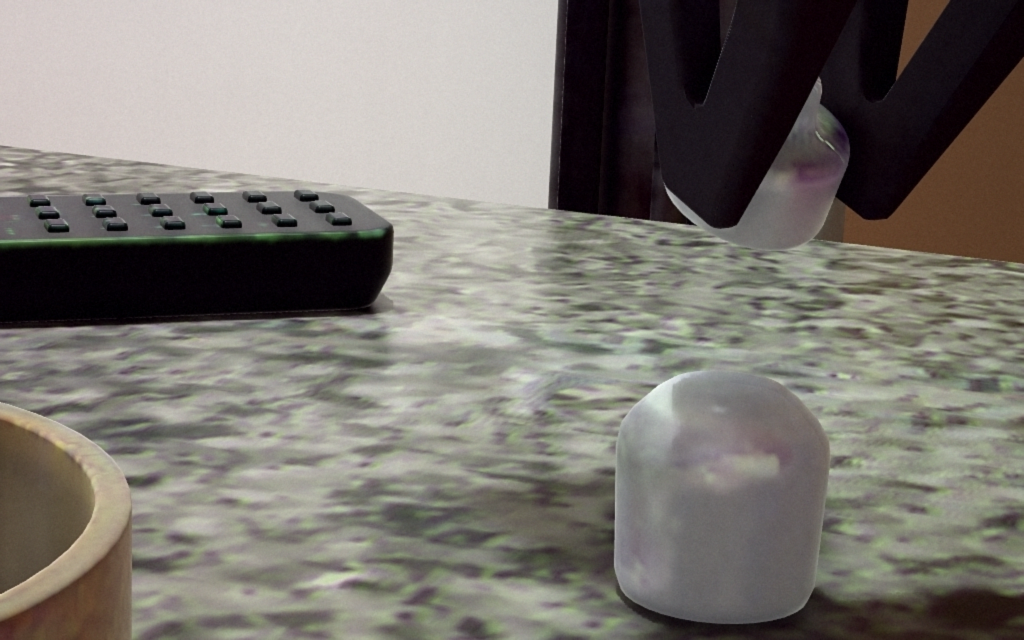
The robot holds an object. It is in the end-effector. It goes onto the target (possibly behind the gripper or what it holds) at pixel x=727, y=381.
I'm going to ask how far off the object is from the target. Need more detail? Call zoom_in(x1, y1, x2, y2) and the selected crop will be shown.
zoom_in(560, 130, 900, 470)
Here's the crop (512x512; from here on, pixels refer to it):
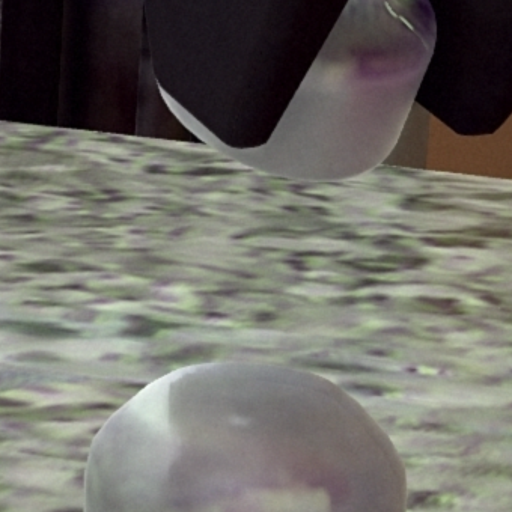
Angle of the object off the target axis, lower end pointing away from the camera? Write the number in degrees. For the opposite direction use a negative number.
+25
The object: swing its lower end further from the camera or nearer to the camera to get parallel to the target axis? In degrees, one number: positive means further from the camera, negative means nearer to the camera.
-25
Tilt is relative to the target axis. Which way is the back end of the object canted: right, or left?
It's canted right.
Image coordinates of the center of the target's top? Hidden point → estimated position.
[252, 379]
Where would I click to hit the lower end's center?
[272, 104]
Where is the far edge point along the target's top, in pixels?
[254, 355]
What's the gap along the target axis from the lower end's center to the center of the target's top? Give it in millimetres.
25.5 mm
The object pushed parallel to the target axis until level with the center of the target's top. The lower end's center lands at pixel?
[253, 379]
